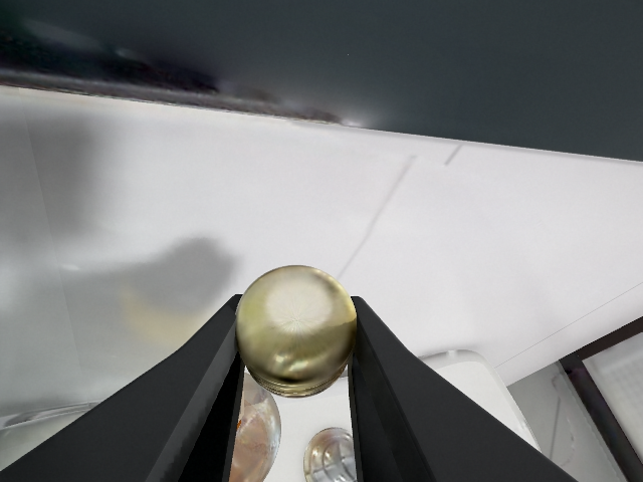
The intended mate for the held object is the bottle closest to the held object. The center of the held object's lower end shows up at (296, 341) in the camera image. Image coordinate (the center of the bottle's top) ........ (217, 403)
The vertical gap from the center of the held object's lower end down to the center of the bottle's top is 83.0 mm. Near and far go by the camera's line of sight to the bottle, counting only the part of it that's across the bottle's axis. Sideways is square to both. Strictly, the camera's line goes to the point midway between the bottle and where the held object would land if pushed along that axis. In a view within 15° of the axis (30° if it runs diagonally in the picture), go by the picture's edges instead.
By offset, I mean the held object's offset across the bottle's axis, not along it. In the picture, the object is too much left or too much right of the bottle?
Too much right

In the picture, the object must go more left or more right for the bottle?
More left

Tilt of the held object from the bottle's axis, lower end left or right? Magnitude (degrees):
Right, 9 degrees

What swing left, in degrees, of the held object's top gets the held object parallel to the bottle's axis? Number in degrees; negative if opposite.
-9

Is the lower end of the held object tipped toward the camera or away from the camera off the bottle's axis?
Away

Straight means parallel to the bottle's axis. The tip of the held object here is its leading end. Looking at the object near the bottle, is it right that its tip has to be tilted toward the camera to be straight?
Yes

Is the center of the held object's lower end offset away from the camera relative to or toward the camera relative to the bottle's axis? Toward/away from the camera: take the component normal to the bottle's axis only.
Toward

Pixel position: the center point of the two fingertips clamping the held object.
(297, 312)

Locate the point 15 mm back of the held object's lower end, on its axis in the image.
(298, 325)

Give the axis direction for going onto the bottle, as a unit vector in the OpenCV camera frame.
[-0.33, 0.58, 0.74]

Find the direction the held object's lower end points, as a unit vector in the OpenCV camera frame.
[-0.07, 0.44, 0.89]

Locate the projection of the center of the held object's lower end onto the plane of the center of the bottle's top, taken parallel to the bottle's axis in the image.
(237, 425)
